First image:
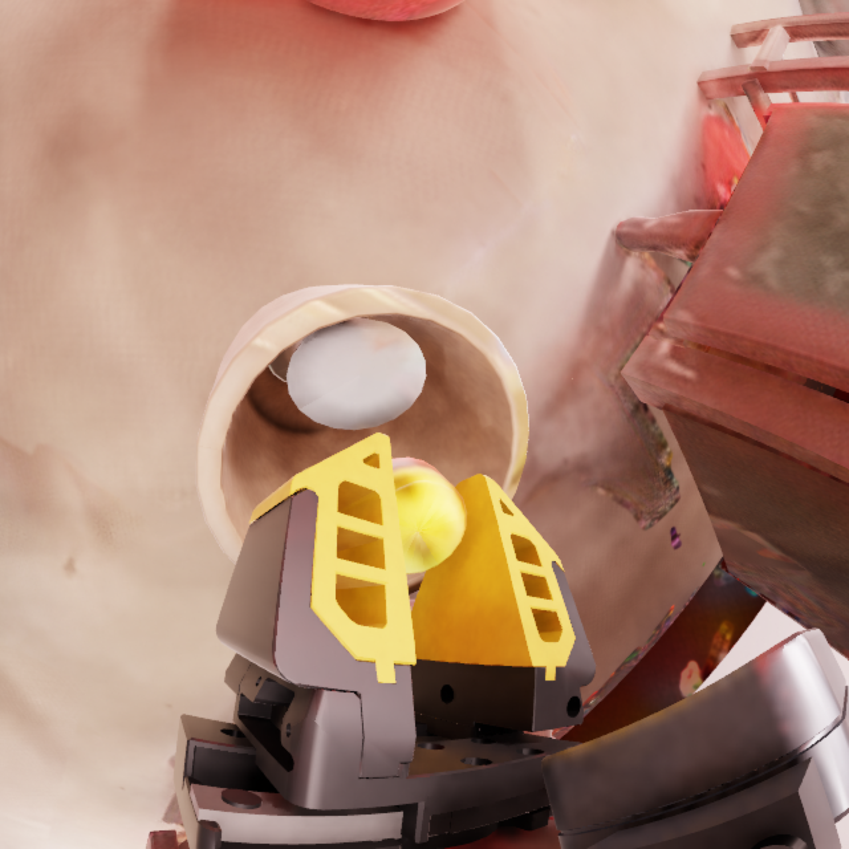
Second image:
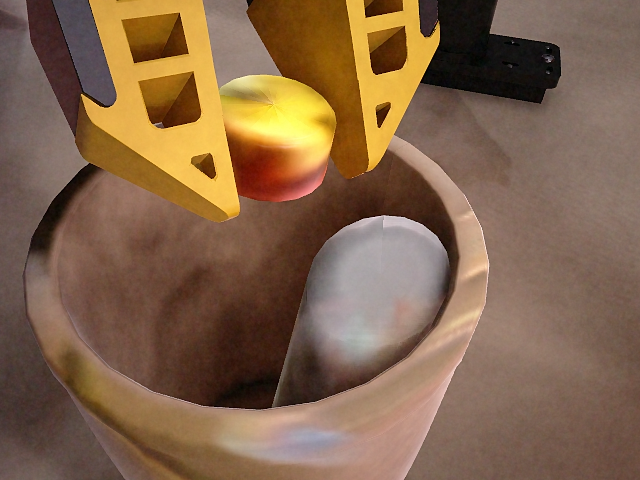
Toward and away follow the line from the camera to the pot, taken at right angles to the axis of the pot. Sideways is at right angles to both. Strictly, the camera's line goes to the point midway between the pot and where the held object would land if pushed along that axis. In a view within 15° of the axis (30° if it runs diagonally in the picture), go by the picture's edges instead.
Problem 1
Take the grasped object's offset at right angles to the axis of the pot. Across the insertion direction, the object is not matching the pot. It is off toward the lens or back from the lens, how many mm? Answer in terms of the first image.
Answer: Toward the lens, 2.0 mm.
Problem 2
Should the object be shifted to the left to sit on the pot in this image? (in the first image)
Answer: No
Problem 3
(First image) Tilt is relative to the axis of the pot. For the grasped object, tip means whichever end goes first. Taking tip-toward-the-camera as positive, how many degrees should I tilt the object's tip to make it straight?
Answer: 8 degrees
